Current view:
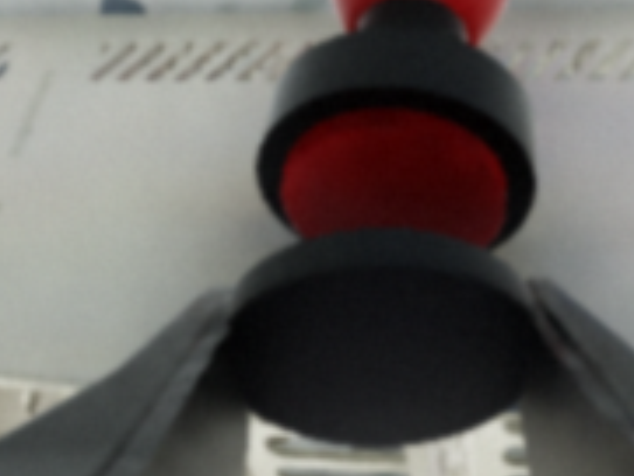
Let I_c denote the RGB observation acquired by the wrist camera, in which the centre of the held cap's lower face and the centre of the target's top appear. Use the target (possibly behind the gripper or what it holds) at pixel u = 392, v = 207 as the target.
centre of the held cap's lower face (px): [380, 327]
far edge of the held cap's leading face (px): [371, 409]
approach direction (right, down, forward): [0.11, -0.66, 0.74]
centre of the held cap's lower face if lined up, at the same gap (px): [379, 314]
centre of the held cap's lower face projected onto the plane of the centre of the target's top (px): [392, 222]

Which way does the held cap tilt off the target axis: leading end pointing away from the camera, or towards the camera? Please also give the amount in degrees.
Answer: away, 4°

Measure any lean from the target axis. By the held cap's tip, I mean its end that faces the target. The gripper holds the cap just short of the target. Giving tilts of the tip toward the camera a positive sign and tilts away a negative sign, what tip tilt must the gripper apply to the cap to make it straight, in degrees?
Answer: +4°

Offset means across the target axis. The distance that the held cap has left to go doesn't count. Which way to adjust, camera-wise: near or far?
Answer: Near.

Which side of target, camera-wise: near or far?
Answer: Far.

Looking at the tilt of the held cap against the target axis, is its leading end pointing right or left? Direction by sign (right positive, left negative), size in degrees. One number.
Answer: -6
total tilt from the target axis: 7°
